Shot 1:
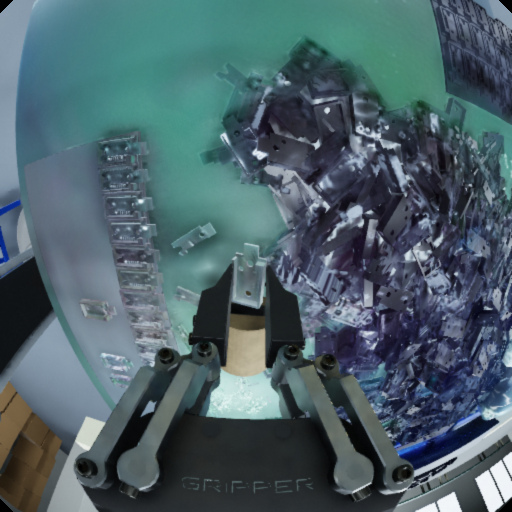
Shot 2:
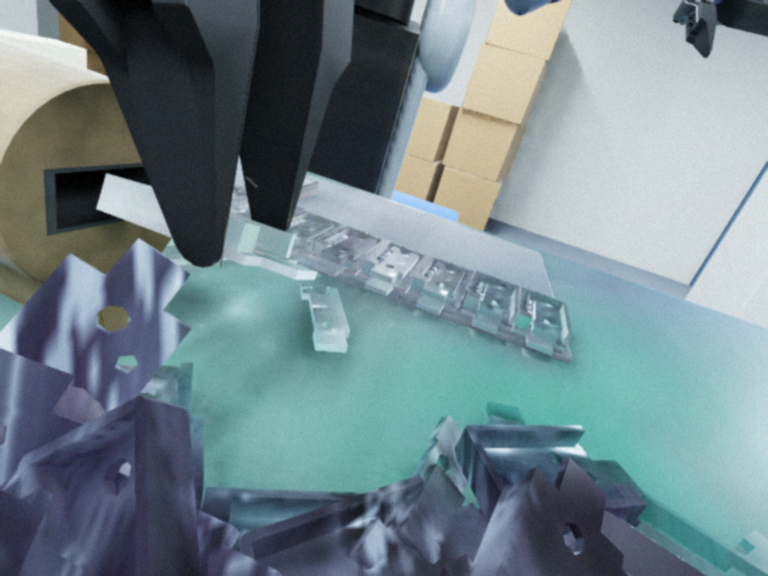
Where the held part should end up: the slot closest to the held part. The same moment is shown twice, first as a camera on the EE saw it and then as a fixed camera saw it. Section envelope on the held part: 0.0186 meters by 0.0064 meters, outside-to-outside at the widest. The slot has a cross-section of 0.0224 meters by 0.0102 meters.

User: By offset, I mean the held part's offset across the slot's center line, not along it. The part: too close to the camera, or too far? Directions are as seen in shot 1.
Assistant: Too close
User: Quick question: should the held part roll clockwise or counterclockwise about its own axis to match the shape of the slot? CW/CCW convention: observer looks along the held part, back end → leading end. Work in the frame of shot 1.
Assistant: Counterclockwise
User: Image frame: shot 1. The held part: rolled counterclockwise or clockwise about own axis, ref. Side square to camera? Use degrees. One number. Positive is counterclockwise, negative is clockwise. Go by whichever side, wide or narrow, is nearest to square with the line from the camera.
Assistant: -19
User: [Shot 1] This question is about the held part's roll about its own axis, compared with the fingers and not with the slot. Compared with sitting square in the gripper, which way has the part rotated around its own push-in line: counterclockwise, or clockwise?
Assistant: It has rotated clockwise, by 20 degrees.
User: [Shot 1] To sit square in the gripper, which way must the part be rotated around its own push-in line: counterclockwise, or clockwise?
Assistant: It must be rotated counterclockwise, by 20 degrees.
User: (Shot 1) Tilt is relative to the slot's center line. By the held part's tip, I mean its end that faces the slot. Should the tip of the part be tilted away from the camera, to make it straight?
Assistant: No
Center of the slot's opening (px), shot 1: (246, 309)
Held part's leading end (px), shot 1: (246, 302)
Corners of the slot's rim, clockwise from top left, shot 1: (229, 303), (264, 306), (264, 315), (228, 313)
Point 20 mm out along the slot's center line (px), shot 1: (249, 282)
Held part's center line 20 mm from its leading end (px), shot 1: (248, 274)
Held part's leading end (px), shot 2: (139, 199)
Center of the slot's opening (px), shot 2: (113, 194)
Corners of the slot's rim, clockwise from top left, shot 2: (54, 173), (160, 165), (158, 210), (57, 229)
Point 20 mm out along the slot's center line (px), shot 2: (195, 229)
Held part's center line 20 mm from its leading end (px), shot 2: (225, 231)
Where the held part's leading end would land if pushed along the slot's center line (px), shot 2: (116, 189)
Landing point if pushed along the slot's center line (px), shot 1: (245, 310)
